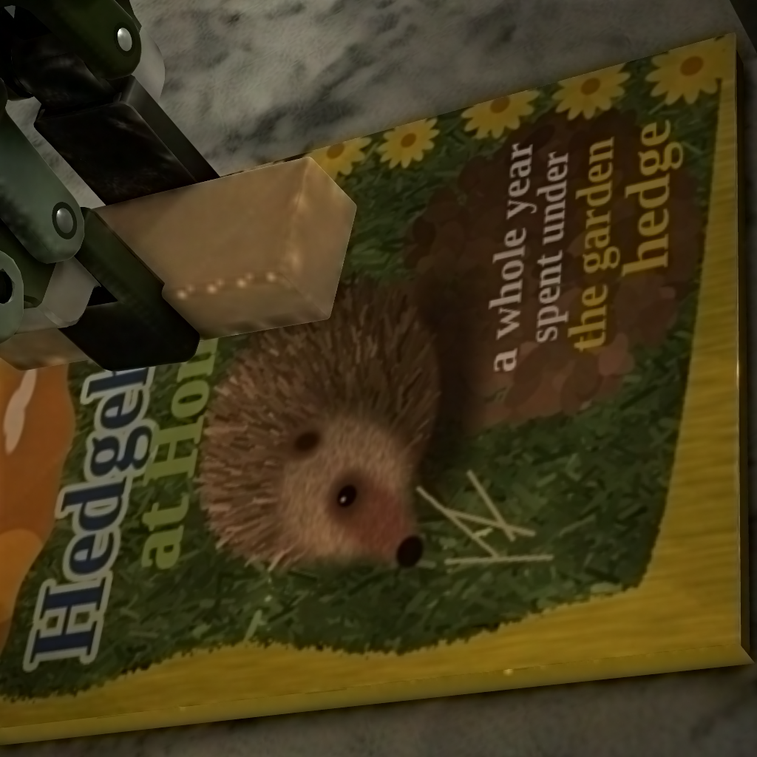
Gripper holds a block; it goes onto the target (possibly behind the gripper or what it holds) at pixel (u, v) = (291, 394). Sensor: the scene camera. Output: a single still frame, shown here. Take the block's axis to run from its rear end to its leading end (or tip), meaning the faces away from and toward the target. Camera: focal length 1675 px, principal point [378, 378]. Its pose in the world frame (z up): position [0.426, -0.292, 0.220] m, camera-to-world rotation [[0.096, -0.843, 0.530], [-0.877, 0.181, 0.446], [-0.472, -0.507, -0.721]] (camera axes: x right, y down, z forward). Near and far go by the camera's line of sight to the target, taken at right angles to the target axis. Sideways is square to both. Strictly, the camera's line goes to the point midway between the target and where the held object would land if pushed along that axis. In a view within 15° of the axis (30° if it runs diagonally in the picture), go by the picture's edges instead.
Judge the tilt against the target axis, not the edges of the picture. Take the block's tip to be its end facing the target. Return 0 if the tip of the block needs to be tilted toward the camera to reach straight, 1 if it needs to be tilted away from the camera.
1
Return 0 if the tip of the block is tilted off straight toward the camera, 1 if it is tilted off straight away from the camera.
0
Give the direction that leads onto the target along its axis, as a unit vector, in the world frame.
[0.00, 0.00, -1.00]
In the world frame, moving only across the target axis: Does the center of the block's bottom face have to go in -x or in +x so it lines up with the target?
-x
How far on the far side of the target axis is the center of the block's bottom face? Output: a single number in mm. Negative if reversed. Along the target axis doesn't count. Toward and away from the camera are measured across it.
3.2
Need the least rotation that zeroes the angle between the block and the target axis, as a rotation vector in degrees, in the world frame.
[4, -1, 0]
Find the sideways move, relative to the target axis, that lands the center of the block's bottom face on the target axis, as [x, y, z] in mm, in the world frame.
[-1.7, -2.9, 0.0]
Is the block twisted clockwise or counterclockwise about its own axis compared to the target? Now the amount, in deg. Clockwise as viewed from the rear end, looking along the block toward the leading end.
clockwise, 6.5°
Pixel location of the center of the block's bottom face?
[182, 293]
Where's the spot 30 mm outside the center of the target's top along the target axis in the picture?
[210, 314]
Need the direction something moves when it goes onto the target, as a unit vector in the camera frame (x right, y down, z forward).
[0.47, 0.51, 0.72]
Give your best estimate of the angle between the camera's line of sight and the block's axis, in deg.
54.3°
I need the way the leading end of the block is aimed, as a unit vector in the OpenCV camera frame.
[0.53, 0.51, 0.68]
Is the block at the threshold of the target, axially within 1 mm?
no
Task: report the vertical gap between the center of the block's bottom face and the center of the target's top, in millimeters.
35.6 mm
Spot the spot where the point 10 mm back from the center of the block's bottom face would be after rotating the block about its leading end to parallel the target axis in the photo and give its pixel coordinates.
[151, 264]
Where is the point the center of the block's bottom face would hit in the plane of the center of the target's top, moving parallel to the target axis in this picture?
[280, 390]
